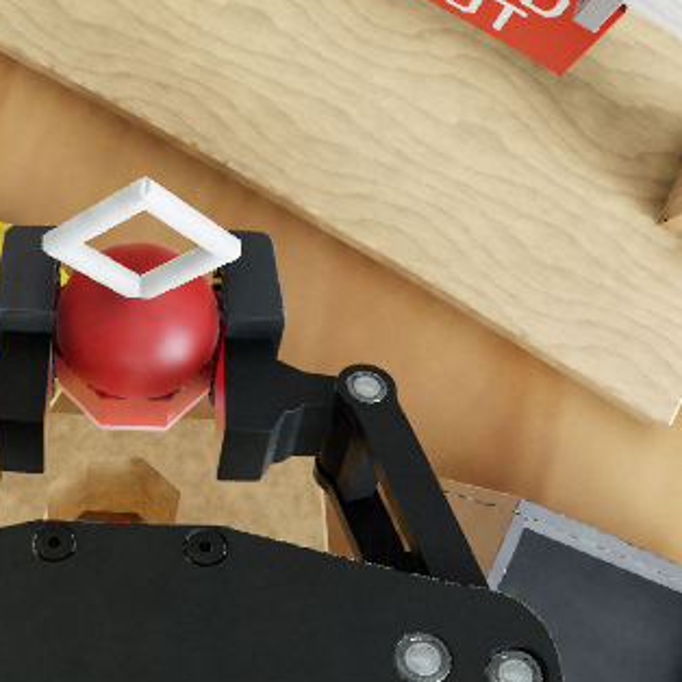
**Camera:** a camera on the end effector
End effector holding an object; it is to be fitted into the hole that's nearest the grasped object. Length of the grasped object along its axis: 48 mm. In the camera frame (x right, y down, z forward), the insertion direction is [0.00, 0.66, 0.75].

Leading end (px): [135, 358]
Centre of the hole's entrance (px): [112, 513]
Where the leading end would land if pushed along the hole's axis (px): [124, 490]

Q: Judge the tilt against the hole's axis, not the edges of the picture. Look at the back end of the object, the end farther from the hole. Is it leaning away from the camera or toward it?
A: Toward it

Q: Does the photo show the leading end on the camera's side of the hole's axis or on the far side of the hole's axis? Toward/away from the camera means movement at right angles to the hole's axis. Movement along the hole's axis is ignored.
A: Far side

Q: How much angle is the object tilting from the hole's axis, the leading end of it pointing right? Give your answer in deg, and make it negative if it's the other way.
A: 0.5

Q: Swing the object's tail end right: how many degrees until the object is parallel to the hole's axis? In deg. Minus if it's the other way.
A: 0.5

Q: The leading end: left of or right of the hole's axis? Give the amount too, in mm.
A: Right, 1.7 mm

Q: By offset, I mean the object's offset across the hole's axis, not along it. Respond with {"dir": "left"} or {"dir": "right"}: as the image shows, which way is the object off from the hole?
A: {"dir": "right"}
